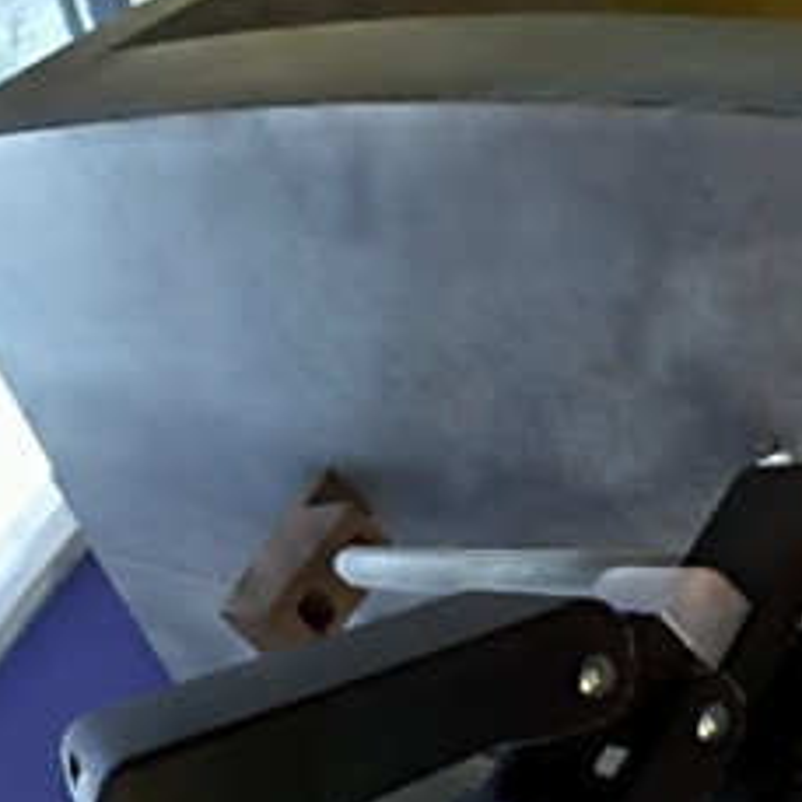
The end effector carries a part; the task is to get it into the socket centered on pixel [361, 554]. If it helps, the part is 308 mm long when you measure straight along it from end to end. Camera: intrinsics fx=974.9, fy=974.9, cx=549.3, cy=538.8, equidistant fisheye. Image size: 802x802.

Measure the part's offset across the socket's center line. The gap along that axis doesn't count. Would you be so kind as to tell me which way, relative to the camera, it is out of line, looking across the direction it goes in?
Toward the camera
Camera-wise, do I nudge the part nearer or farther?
farther
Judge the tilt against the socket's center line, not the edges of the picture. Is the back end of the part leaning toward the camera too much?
Yes
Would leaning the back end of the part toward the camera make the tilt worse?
Yes
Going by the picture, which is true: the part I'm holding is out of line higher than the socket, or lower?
lower
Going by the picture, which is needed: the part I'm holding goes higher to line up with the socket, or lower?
higher
